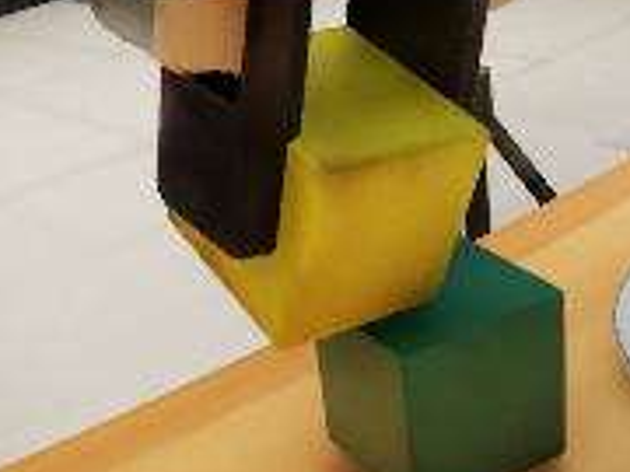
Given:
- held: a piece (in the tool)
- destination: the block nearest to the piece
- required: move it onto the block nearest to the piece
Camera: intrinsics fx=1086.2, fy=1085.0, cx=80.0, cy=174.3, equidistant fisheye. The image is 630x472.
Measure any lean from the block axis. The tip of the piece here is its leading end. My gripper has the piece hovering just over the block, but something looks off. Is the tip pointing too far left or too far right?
Too far left.

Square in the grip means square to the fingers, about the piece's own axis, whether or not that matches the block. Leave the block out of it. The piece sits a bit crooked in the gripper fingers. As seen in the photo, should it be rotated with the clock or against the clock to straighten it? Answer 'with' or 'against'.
against

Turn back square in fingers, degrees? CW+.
-2.9°

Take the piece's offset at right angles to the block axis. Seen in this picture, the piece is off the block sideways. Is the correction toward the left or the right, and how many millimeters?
Toward the right, 19 mm

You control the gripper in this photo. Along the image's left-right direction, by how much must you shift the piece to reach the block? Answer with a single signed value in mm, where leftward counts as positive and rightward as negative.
-19 mm

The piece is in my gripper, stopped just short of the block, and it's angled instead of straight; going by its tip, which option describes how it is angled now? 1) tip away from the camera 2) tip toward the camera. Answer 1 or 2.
1

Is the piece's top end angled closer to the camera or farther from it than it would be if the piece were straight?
It's angled closer to the camera.

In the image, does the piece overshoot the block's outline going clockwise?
No.

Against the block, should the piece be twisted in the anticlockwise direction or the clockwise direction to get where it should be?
clockwise

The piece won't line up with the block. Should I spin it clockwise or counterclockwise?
Spin it 8.4° clockwise.
